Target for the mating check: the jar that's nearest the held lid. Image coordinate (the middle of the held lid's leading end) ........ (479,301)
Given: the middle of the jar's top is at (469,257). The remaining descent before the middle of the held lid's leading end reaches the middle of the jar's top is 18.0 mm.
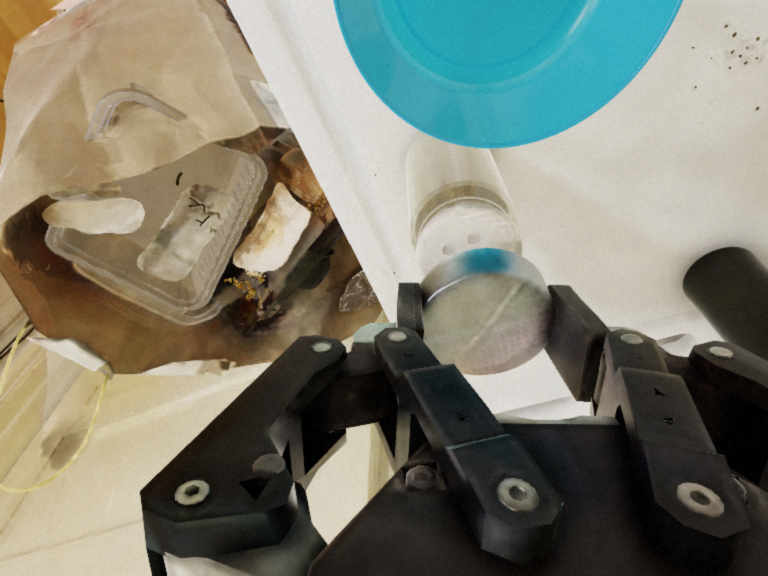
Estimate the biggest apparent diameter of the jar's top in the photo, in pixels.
107 px

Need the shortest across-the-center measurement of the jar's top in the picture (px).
87 px

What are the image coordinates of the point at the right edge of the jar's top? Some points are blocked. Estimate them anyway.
(523,244)

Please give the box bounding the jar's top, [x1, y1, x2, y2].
[417, 210, 523, 299]

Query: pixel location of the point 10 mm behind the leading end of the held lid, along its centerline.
(483,320)

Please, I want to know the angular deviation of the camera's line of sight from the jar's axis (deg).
34°

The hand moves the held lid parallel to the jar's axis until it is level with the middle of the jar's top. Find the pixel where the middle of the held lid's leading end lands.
(472,271)

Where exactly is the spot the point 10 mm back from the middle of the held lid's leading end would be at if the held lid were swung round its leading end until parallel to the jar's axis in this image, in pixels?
(484,320)

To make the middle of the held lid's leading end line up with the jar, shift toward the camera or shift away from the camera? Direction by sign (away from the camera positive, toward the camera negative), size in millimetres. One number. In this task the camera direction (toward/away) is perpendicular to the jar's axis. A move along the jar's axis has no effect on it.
-6.6

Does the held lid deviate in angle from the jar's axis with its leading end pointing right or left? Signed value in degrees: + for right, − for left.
1
